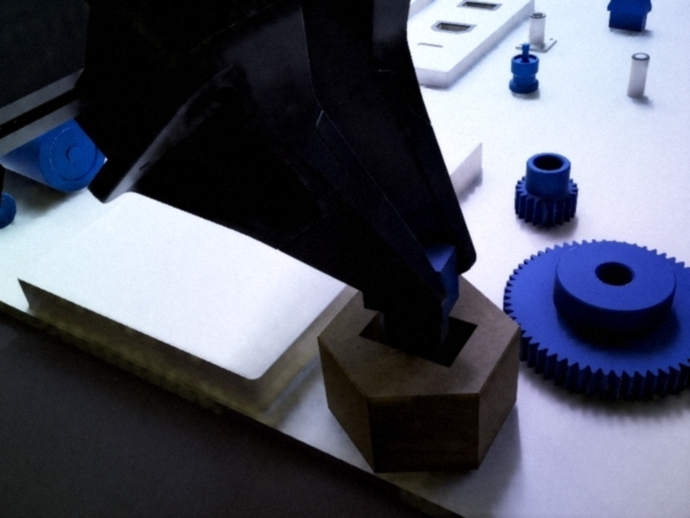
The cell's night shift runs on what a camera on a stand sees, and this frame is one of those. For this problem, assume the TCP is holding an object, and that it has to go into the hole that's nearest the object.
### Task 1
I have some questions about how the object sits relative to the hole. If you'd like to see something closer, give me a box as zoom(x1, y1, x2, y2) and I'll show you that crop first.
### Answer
zoom(300, 250, 550, 500)
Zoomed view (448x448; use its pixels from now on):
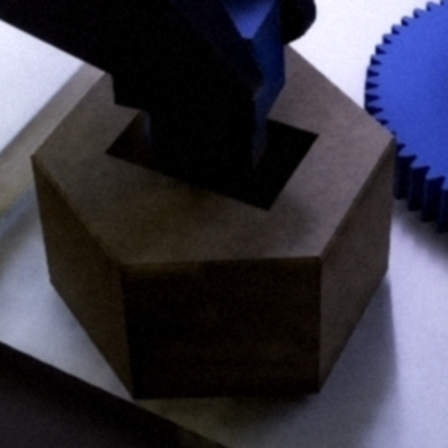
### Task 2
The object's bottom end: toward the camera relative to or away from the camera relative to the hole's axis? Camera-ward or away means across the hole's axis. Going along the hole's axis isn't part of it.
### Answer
toward
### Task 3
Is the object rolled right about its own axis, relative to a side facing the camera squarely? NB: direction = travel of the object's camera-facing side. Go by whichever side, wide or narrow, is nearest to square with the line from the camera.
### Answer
no
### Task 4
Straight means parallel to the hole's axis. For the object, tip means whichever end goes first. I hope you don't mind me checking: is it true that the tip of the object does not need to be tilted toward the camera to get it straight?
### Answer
Yes
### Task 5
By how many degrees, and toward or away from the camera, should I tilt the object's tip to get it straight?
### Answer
2 degrees, away from the camera.
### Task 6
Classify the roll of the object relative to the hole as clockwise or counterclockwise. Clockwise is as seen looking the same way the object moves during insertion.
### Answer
counterclockwise
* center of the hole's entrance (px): (211, 144)
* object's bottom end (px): (203, 149)
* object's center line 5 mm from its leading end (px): (202, 122)
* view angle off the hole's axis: 47 degrees
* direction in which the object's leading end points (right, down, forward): [0.11, 0.82, 0.56]
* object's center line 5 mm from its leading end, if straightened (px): (202, 123)
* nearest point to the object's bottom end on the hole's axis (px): (211, 140)
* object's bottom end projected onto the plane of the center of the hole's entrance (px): (204, 153)
